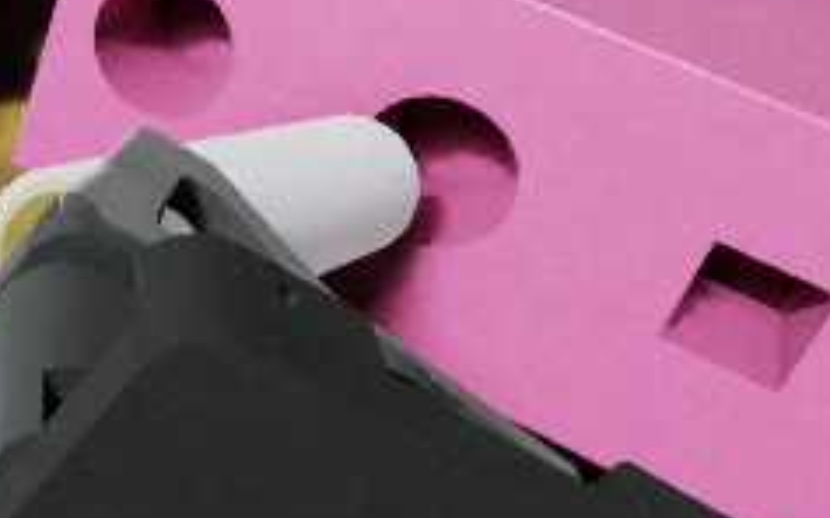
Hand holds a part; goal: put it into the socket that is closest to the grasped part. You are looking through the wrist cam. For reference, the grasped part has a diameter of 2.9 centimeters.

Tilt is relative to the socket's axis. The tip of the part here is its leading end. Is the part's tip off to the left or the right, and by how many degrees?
The right, 7°
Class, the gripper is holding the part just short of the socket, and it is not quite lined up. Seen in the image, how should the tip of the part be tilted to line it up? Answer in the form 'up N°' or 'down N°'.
up 13°
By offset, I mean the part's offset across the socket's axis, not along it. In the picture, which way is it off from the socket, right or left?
left
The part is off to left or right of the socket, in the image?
Left
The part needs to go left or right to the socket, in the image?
Right
